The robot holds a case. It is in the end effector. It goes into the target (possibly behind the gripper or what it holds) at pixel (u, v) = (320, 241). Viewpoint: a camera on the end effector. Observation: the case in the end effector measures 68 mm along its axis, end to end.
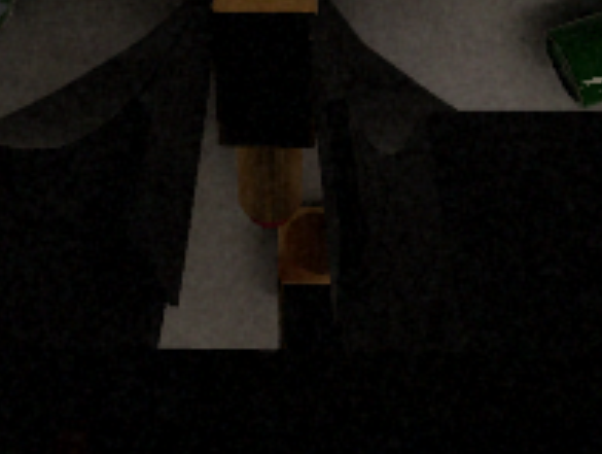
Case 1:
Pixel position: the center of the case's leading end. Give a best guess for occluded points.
(270, 209)

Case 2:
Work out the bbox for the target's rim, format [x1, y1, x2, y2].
[284, 211, 356, 274]

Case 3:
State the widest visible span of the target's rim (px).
72 px

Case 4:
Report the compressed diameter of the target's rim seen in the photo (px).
62 px

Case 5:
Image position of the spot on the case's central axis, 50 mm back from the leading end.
(267, 51)

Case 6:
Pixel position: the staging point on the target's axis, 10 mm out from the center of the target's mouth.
(320, 212)

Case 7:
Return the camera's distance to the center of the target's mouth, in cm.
18.7 cm

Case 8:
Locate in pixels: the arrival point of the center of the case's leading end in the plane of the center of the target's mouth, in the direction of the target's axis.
(271, 236)

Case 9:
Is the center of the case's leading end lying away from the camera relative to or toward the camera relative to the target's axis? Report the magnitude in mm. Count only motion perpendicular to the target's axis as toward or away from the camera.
Away, 1 mm

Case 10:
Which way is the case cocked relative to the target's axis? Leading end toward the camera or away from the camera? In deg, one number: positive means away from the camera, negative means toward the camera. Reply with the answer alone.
1
